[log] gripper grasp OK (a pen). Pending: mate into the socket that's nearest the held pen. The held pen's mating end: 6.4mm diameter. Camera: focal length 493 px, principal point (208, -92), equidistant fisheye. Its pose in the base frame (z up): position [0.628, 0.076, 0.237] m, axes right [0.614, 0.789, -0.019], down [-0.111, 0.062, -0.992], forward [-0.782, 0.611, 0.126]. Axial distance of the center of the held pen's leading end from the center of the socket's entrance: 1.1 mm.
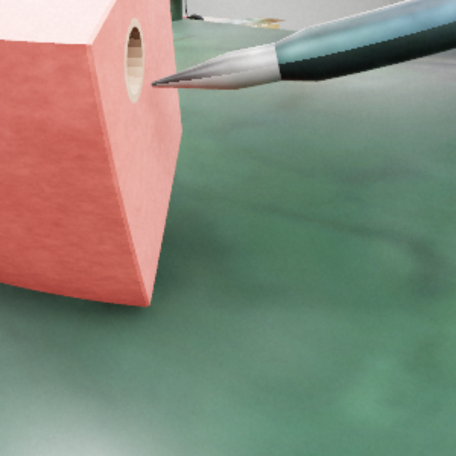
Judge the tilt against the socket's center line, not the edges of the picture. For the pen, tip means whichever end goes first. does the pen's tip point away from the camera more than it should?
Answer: yes
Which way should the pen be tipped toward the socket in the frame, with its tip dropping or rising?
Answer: rising
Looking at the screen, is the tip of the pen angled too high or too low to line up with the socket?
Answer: Too low
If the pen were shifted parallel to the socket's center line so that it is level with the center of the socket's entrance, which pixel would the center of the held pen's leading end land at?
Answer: (145, 84)
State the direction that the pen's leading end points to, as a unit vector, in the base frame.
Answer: [-0.70, -0.69, -0.19]
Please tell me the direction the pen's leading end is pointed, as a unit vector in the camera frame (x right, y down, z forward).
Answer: [-0.97, 0.22, 0.11]
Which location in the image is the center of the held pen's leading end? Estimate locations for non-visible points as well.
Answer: (152, 84)
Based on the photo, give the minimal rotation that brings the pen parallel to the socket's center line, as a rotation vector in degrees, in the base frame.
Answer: [-8, 7, 3]
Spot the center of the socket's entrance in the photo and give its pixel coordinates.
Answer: (135, 60)
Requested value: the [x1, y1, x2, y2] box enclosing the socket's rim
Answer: [126, 26, 142, 94]
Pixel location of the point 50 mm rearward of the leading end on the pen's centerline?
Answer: (432, 24)
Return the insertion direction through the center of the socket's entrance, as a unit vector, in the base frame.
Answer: [-0.68, -0.74, 0.00]
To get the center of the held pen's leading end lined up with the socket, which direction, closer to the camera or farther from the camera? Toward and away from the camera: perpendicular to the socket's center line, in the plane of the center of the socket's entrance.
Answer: closer
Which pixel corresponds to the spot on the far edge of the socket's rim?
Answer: (142, 61)
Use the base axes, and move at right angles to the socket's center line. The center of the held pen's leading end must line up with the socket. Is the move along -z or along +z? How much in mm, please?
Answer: +z, 6 mm
